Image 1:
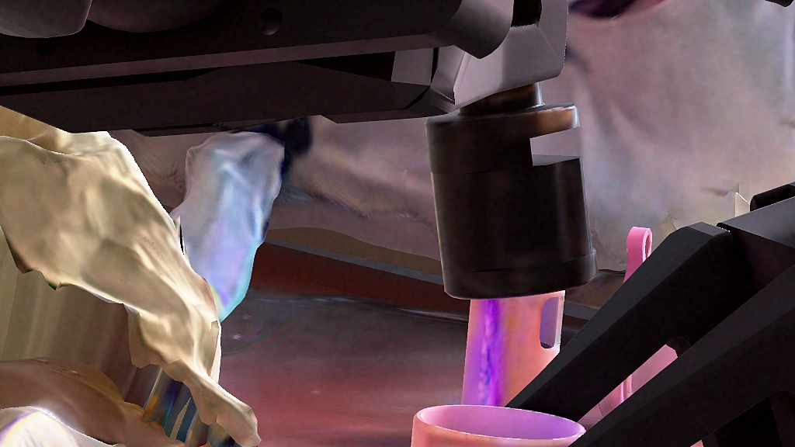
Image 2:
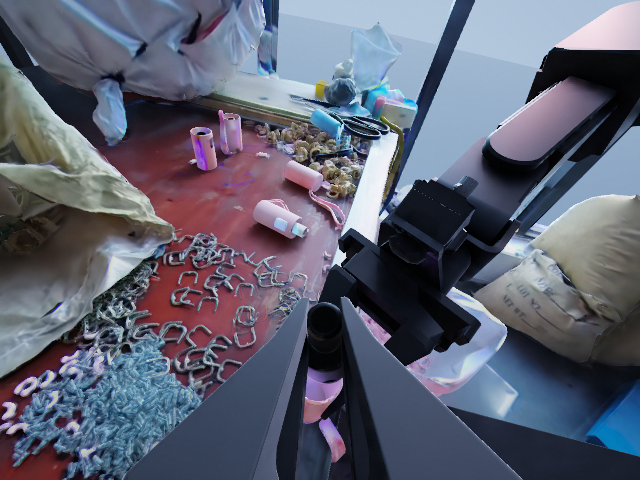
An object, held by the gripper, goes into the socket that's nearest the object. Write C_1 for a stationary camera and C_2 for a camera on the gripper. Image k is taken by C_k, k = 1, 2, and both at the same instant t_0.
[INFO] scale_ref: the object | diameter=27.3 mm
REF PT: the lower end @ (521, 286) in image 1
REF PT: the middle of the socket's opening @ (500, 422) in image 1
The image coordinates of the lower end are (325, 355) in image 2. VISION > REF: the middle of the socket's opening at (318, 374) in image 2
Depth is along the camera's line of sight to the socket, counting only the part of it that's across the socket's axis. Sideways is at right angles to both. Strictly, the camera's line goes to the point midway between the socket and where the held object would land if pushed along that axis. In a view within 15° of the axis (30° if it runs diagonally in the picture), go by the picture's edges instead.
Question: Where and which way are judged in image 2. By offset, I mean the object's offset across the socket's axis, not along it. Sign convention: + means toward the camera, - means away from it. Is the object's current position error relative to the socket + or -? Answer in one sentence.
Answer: The error is -.
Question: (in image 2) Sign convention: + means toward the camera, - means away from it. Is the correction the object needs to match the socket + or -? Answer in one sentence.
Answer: The correction is +.
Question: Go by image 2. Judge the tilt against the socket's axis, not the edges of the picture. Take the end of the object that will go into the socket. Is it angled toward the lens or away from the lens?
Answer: Away from the lens
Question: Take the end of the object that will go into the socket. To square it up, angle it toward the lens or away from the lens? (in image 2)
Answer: Toward the lens
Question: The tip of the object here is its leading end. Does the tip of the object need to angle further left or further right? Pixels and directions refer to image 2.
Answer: Further left
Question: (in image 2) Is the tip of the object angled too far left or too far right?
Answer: Too far right
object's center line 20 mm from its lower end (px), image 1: (508, 174)
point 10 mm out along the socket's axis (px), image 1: (505, 366)
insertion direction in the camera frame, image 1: [-0.09, 0.99, 0.11]
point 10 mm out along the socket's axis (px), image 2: (320, 368)
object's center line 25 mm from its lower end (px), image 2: (325, 341)
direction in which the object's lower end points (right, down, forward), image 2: [0.03, 0.62, 0.78]
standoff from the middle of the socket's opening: 24.4 mm
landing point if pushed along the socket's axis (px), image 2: (319, 371)
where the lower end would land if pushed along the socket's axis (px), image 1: (509, 421)
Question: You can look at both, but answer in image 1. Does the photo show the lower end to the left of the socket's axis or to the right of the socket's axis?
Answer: right
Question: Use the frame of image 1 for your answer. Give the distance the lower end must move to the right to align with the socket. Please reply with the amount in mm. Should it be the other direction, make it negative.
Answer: -1.5
